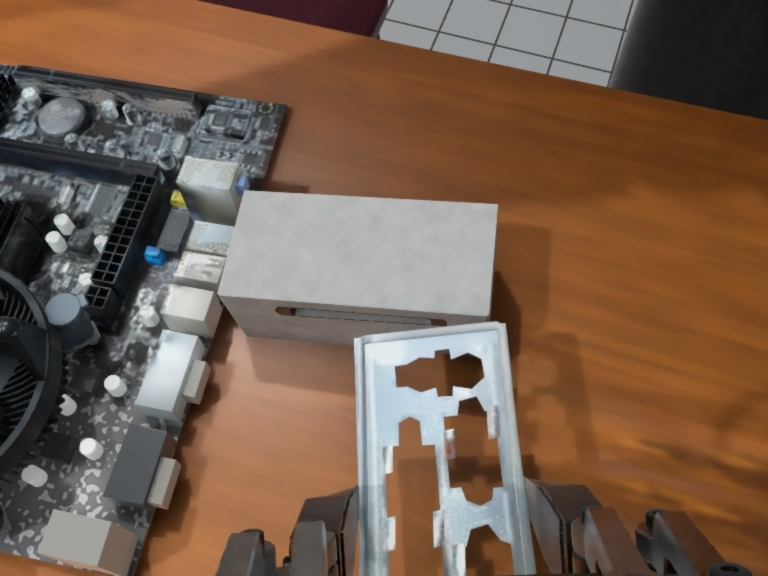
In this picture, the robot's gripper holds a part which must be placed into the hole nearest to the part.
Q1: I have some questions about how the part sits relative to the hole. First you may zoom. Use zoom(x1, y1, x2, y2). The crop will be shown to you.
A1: zoom(230, 116, 690, 576)
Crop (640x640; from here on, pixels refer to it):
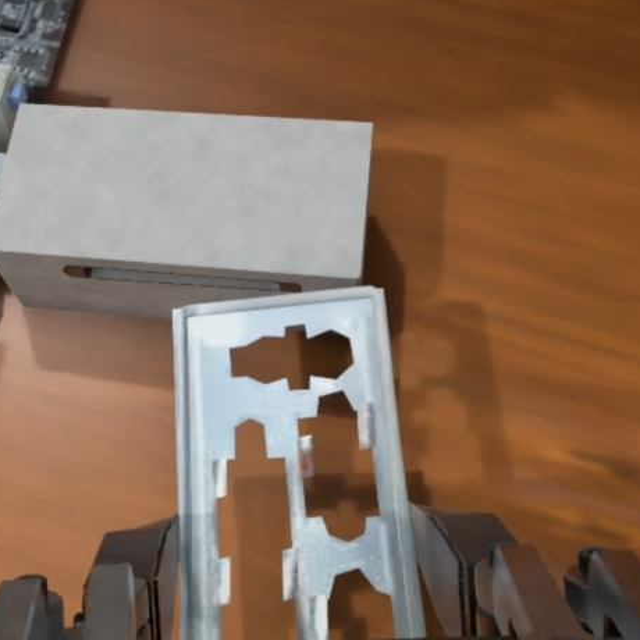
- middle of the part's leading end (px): (276, 294)
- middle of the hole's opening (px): (179, 278)
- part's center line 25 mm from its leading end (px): (284, 393)
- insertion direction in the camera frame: [0.14, -0.89, 0.44]
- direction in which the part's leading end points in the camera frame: [-0.04, -0.88, 0.48]
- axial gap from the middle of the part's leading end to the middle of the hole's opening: 0.011 m
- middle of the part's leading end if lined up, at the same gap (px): (173, 315)
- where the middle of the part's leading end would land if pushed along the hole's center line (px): (281, 254)
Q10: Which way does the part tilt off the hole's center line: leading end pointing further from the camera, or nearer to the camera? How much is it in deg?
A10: further, 3°
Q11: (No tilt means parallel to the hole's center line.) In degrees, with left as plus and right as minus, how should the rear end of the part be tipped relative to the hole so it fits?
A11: +10°
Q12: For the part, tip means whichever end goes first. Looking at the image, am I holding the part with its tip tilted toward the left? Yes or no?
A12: Yes
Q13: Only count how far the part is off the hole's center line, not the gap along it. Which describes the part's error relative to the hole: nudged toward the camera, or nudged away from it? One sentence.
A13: It's nudged toward the camera.
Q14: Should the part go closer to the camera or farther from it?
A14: Farther
